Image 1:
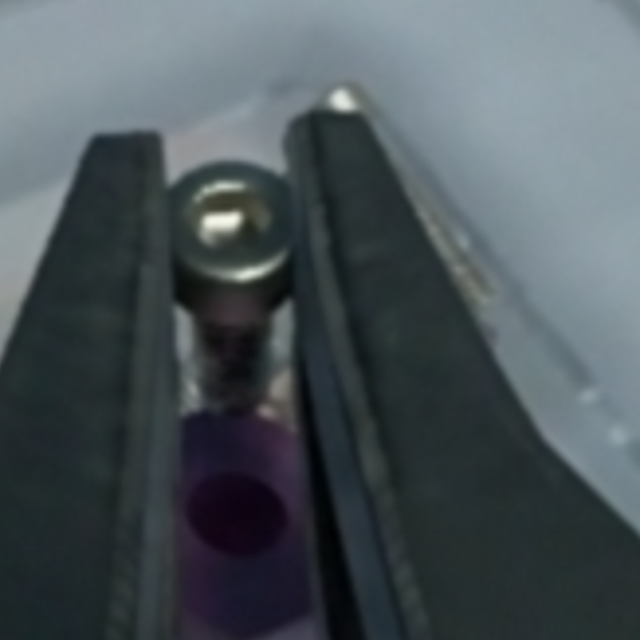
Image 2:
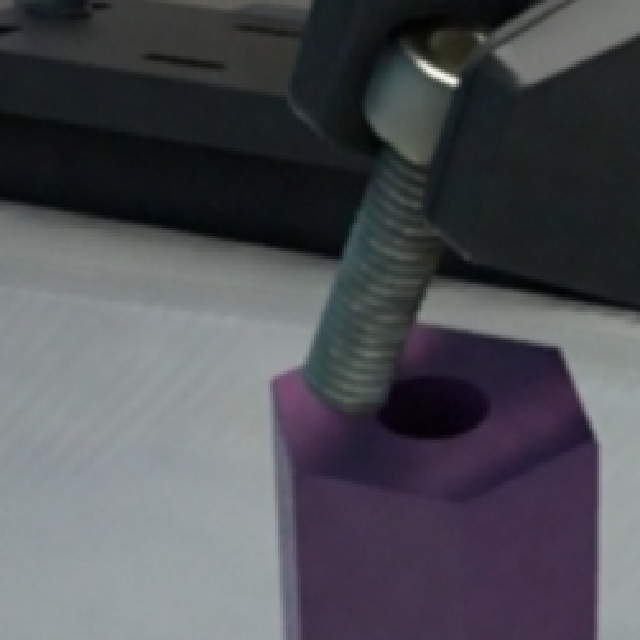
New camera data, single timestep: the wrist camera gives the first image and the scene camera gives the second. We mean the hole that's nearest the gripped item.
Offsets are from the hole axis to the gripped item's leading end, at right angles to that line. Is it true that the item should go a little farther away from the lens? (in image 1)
No
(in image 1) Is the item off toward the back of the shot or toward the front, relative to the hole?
Toward the back
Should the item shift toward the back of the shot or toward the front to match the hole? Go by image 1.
Toward the front
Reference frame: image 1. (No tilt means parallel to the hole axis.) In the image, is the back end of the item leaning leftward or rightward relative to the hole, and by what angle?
Leftward, 8°
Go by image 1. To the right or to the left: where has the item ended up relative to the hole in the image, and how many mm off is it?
To the left, 3.9 mm
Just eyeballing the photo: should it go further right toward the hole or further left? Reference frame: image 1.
It should go further right.
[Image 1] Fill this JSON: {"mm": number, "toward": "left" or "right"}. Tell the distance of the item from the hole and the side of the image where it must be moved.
{"mm": 3.9, "toward": "right"}
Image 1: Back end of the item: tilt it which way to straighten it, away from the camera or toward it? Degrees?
Away from the camera, 17°
